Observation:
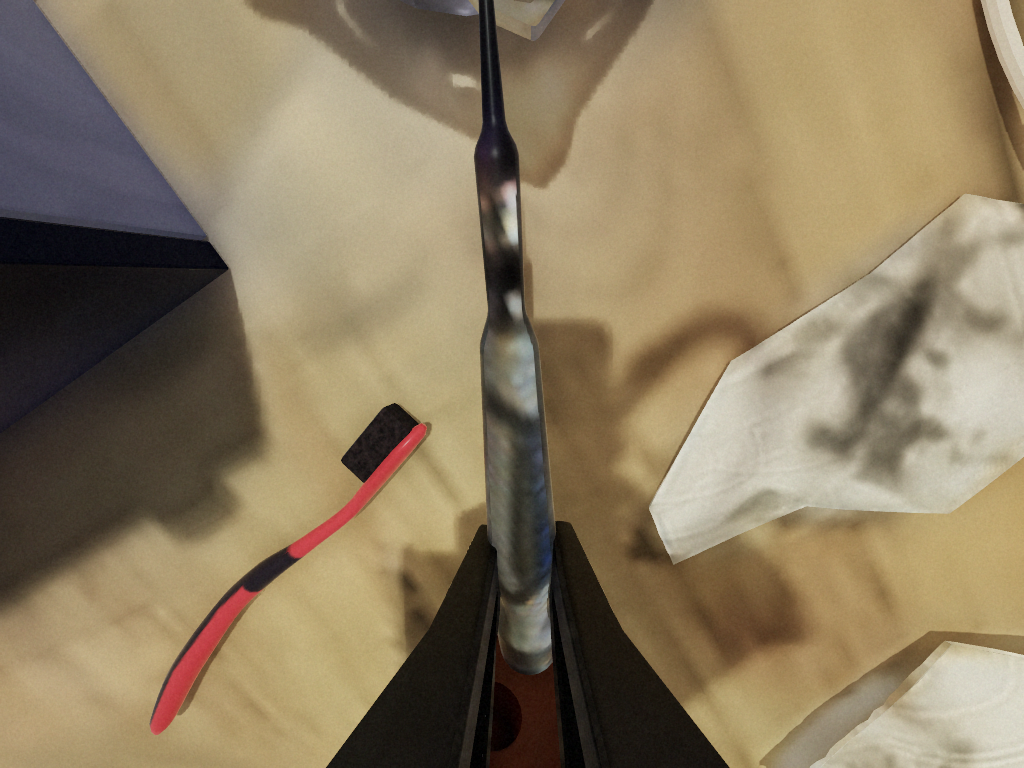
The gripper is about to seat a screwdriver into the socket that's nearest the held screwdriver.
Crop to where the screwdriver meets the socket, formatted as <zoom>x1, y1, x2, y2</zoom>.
<zoom>280, 368, 680, 768</zoom>
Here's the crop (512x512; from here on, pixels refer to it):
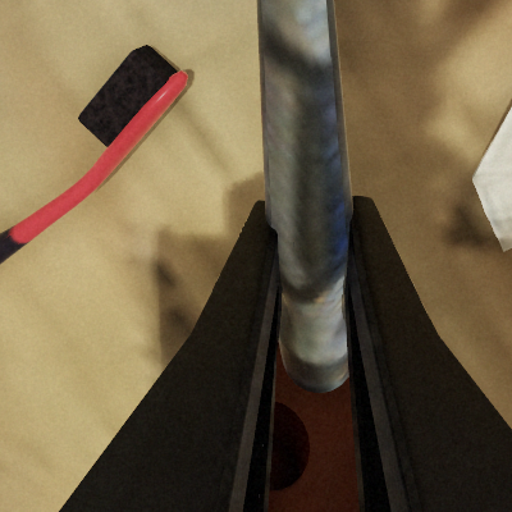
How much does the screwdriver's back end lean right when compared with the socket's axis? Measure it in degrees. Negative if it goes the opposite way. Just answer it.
-10
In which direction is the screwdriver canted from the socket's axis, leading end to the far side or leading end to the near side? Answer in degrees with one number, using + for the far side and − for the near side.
16
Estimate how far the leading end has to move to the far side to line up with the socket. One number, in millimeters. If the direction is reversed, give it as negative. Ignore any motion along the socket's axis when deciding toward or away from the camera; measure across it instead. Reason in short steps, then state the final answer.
Leading end at (318, 351), socket at (269, 441)
Gap along the axis ≈ 26.1 mm
Pushed straight in, it lands at (298, 433)
Its miss has a component of 18.0 px to the far side
Scale that way ≈ 4.38 px/mm
Offset = 18.0 / 4.38 = 4.1 mm
Answer: -4.1
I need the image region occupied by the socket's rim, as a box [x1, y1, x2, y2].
[228, 400, 309, 490]
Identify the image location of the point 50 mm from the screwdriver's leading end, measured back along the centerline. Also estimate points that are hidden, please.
(308, 196)
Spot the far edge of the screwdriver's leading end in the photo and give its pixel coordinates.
(324, 314)
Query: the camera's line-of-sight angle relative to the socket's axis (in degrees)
35 degrees
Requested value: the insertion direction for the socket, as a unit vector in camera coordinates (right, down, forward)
[-0.18, 0.95, 0.26]
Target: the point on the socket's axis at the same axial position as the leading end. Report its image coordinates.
(288, 357)
